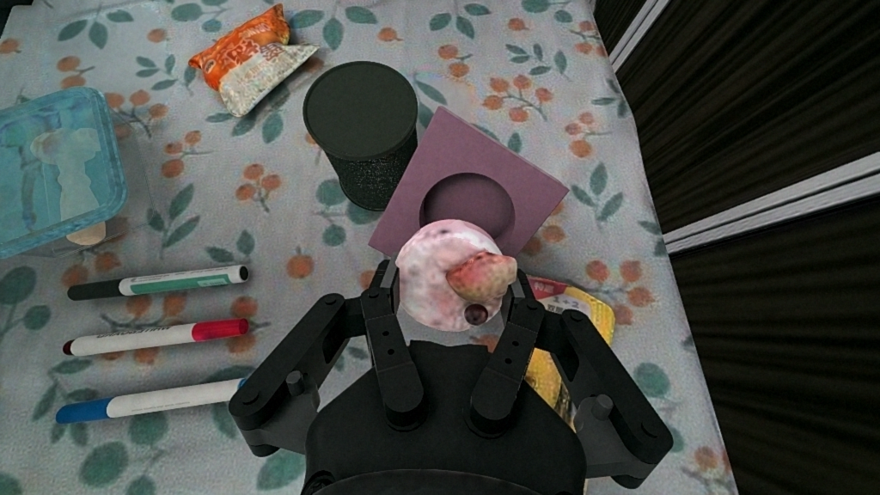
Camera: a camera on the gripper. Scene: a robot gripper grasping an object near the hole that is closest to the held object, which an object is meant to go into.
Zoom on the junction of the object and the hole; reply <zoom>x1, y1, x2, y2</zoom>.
<zoom>340, 80, 580, 320</zoom>
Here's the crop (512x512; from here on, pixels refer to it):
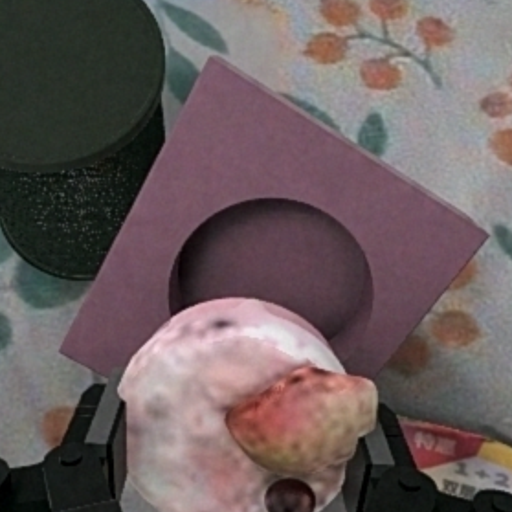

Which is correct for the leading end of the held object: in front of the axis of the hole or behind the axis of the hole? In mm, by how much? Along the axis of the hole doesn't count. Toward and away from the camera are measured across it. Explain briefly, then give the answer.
Leading end at (238, 391), hole at (269, 300)
Gap along the axis ≈ 34.8 mm
Pushed straight in, it lands at (244, 343)
Its miss has a component of 44.5 px away from the viewer
Scale that way ≈ 2.69 px/mm
Offset = 44.5 / 2.69 = 16.5 mm
Final answer: behind, 16.5 mm

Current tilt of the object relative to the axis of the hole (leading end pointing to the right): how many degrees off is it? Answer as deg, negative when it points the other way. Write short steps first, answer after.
Leading end at (238, 391)
30 mm back along its center line: (231, 450)
If it were straight, that would be at (232, 448)
The difference has a component of 0.3 px to the left
At about 3.88 px/mm, that's 0.3 / 3.88 = 0.1 mm
Its rear end leans asin(0.1 / 30) = 0° that way
Final answer: 0

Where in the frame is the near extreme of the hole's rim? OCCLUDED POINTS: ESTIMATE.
(277, 197)

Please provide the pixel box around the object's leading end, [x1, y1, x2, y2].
[138, 296, 343, 474]

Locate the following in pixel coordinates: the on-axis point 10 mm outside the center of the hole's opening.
(268, 311)

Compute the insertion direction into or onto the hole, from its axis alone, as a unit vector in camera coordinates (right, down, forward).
[0.09, -0.44, 0.90]

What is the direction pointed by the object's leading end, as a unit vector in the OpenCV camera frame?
[0.09, -0.46, 0.88]

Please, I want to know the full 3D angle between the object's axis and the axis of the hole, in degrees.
1°
